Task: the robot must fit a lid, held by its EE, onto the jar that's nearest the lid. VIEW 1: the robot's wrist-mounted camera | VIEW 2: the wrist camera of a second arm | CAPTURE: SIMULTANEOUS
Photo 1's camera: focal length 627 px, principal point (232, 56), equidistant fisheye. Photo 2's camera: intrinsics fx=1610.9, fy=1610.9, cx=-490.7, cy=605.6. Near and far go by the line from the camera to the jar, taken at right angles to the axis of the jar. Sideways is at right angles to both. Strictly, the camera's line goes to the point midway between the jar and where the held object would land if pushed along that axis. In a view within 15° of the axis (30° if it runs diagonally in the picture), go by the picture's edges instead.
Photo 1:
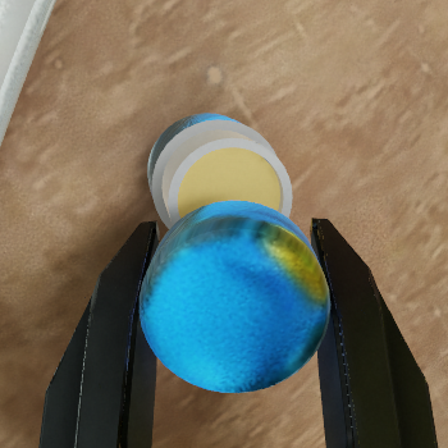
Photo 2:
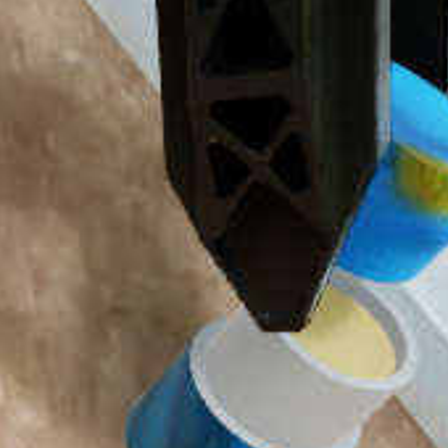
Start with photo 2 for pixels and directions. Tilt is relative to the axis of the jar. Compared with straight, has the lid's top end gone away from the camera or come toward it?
Away

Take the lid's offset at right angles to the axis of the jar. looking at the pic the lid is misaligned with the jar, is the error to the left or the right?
to the left

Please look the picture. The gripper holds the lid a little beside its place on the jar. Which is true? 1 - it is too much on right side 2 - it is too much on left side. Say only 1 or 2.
2

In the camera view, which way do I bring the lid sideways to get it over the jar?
To the right

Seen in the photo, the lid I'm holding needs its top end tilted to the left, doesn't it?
Yes

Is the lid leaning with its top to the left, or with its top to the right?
Top to the right

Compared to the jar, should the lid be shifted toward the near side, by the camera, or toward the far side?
Toward the near side, 2.0 mm.

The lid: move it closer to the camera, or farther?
Closer

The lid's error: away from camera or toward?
Away from the camera.
